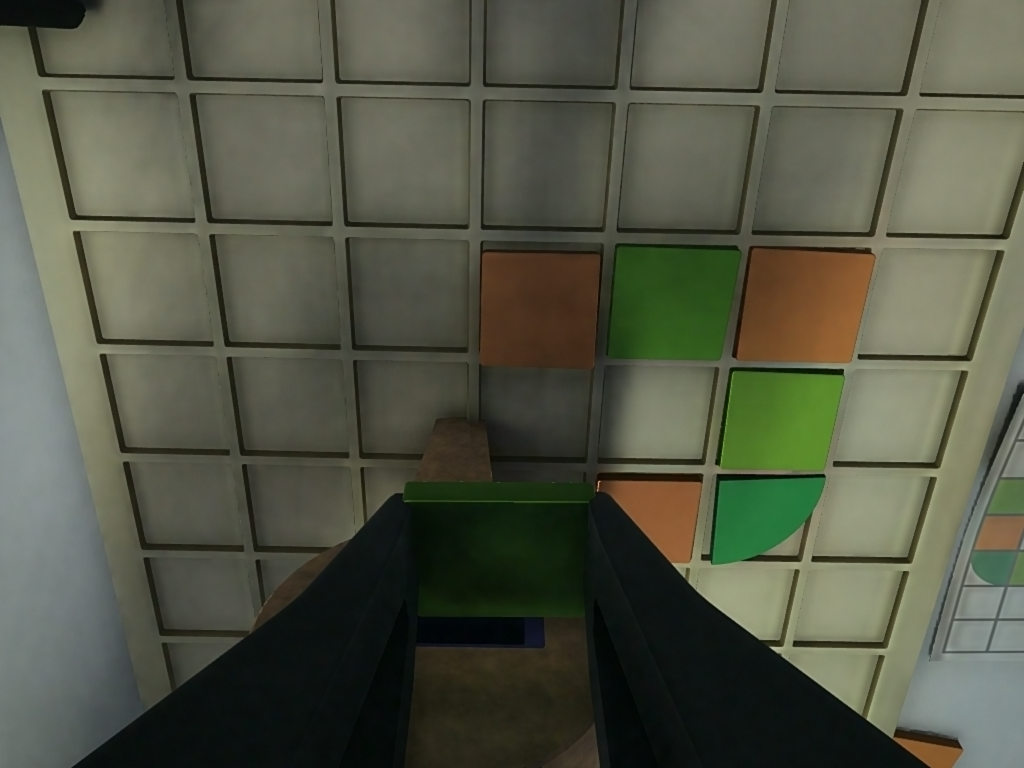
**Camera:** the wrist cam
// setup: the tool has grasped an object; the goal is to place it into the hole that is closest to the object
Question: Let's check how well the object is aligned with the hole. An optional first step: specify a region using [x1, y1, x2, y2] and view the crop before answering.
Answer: [250, 228, 790, 768]
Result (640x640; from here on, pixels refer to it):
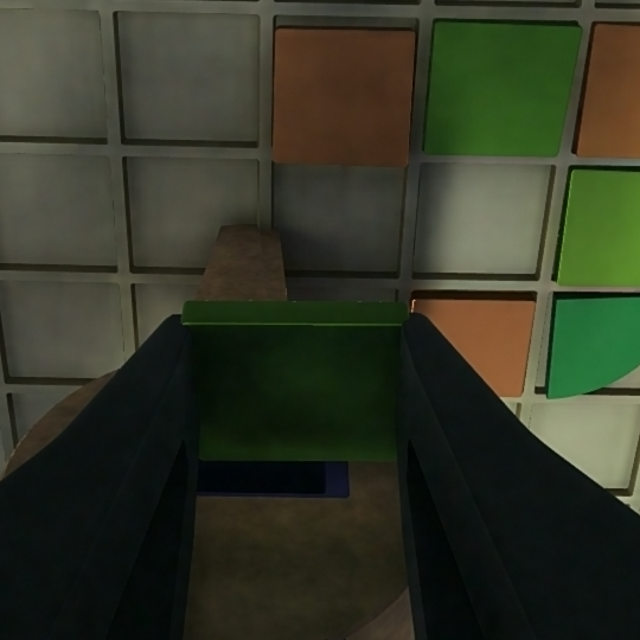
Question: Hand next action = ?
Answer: Tilt the object's rear end 13° to the far side, pivoting on its leading end. Move the object 10.4 mm left and 4.4 mm to the far side. Then guide it straight in.
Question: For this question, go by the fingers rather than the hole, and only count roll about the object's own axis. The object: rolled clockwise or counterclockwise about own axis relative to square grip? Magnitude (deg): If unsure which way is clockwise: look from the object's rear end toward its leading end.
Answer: 0°
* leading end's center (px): (298, 449)
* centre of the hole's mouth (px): (220, 474)
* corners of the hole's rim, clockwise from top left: (118, 456), (325, 459), (326, 494), (110, 490)
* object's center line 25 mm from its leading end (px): (300, 319)
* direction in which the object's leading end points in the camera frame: [-0.02, 0.77, 0.64]
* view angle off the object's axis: 35°
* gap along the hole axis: 8.1 mm
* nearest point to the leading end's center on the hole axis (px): (219, 428)
